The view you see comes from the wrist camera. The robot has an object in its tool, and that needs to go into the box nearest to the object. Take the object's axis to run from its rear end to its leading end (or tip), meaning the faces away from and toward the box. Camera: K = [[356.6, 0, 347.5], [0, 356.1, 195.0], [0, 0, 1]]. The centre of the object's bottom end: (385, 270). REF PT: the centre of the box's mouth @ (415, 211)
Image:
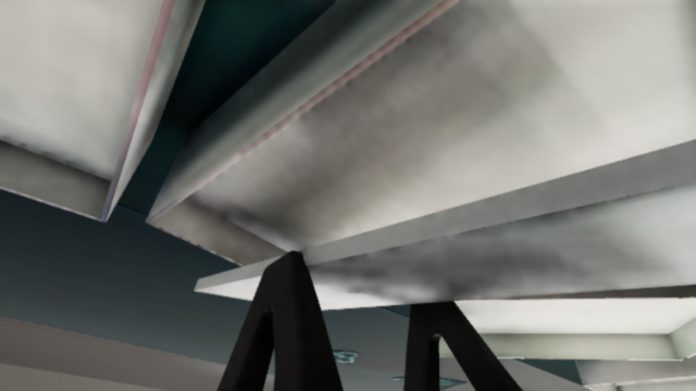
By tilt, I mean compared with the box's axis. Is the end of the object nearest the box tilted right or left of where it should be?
right
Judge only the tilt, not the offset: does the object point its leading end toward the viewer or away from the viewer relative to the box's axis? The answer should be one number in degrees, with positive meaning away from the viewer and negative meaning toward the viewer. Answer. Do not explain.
-13
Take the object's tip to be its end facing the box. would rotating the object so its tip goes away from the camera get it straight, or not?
yes
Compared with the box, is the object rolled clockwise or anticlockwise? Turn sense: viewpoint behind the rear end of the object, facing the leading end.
Anticlockwise
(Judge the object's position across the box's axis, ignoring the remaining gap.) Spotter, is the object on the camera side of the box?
Yes
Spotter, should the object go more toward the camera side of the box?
No
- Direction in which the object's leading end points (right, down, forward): [0.07, -0.91, 0.42]
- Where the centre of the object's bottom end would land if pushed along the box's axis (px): (385, 210)
